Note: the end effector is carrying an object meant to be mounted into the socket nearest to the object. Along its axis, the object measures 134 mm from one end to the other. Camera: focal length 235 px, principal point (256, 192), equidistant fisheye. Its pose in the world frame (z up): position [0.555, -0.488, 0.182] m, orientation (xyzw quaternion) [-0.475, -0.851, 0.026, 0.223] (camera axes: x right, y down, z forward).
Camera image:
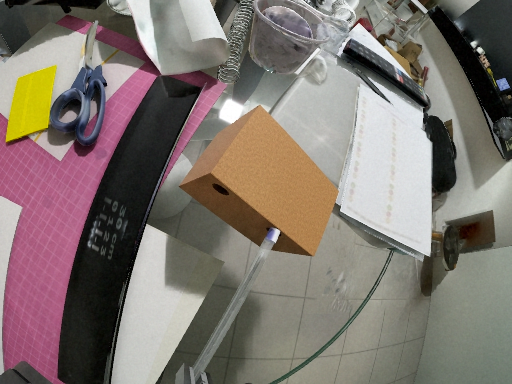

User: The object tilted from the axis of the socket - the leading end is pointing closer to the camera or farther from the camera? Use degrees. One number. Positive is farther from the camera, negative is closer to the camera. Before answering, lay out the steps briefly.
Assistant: If it were straight, the object would be seen about 72° from end-on
It's seen about 71° from end-on
Its back end leans 72 - 71 = 1° closer to the camera, so its leading end points farther from the camera
=> +1
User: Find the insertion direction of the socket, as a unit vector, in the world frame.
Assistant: [-1.00, 0.00, 0.00]
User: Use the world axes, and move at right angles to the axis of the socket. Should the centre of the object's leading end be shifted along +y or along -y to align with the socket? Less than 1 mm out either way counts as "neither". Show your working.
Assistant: Move right ≈ -0.2 mm, along [0.00, 0.94, 0.33]
Move farther from the camera ≈ 6.6 mm, along [0.00, 0.33, -0.94]
y: -0.2 × 0.94 + 6.6 × 0.33 = 2.0 mm
=> +y
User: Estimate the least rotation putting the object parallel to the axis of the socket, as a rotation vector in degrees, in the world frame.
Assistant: [0, 1, 1]
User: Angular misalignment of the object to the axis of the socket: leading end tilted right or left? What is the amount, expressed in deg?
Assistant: 0 degrees
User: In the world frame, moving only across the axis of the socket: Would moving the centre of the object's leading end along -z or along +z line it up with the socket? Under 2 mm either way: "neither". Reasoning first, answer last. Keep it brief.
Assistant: Move right ≈ -0.2 mm, along [0.00, 0.94, 0.33]
Move farther from the camera ≈ 6.6 mm, along [0.00, 0.33, -0.94]
z: -0.2 × 0.33 + 6.6 × -0.94 = -6.3 mm
=> -z
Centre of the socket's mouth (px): (273, 231)
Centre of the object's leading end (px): (275, 229)
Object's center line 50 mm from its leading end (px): (240, 295)
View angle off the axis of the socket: 73 degrees
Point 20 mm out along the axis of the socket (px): (261, 256)
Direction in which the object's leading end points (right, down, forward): [0.45, -0.79, 0.42]
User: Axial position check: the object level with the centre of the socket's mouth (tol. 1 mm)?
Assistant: Yes
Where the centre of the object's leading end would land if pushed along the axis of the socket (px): (275, 229)
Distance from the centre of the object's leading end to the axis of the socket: 6.6 mm
